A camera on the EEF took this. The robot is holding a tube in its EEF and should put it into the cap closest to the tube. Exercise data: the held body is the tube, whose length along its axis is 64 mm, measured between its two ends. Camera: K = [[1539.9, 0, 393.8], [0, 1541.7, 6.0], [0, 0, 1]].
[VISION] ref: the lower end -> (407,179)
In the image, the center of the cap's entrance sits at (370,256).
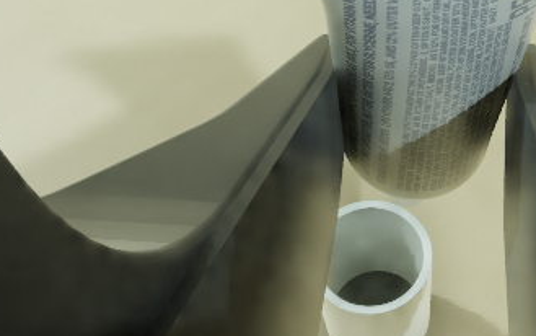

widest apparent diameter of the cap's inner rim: 106 px
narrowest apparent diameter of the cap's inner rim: 96 px
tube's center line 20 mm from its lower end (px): (418,114)
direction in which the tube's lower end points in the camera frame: [-0.05, 0.44, 0.90]
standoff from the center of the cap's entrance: 14.7 mm
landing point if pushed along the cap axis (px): (410,235)
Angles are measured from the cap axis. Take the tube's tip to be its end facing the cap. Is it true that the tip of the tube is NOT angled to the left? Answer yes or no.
no
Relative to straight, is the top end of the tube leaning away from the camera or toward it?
It leans 8 degrees toward the camera.
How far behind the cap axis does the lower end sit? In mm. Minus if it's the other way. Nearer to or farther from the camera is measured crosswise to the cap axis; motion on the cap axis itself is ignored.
2.3
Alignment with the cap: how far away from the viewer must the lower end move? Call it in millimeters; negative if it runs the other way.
-2.3
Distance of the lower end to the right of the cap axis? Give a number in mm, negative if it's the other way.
5.0
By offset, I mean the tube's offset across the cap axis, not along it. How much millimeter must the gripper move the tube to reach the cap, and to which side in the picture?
5.0 mm to the left
